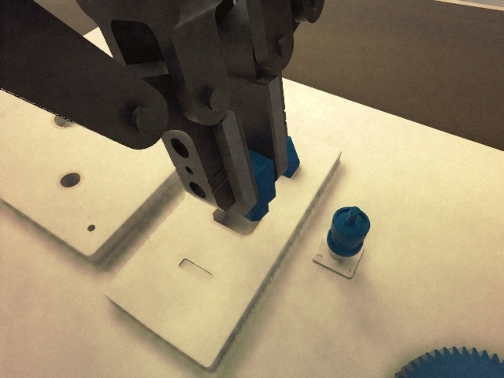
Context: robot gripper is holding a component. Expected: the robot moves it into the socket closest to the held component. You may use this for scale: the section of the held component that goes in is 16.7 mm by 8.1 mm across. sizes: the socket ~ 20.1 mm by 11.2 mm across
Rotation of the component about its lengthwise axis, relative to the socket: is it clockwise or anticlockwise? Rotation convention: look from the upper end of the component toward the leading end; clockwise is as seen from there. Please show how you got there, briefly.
Across its leading end, its midline runs from (239, 214) to (253, 201)
Matched to the socket, that would run from (240, 214) to (251, 200)
So it's rolled about 11° clockwise
Answer: clockwise
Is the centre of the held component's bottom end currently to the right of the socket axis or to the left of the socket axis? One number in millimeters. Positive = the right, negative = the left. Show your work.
Leading end at (246, 207), socket at (235, 218)
Gap along the axis ≈ 15.7 mm
Pushed straight in, it lands at (247, 228)
Its miss has a component of 11.0 px to the right
Scale that way ≈ 2.33 px/mm
Offset = 11.0 / 2.33 = 4.7 mm
Answer: 4.7
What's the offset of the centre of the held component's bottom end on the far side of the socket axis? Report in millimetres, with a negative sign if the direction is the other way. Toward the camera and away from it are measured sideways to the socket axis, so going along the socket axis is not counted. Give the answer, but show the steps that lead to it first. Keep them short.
Leading end at (246, 207), socket at (235, 218)
Gap along the axis ≈ 15.7 mm
Pushed straight in, it lands at (247, 228)
Its miss has a component of 11.1 px nearer to the camera
Scale that way ≈ 1.99 px/mm
Offset = 11.1 / 1.99 = 5.6 mm
Answer: -5.6
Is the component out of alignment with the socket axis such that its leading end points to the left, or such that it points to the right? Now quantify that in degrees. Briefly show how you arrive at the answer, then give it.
Leading end at (246, 207)
10 mm back along its center line: (243, 190)
If it were straight, that would be at (245, 192)
The difference has a component of 2.0 px to the left
At about 2.74 px/mm, that's 2.0 / 2.74 = 0.7 mm
Its upper end leans asin(0.7 / 10) = 4° that way, so its leading end points to the right
Answer: 4° right
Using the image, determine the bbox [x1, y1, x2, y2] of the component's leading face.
[227, 193, 269, 221]
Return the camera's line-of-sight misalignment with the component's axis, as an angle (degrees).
40
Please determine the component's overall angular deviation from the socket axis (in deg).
7
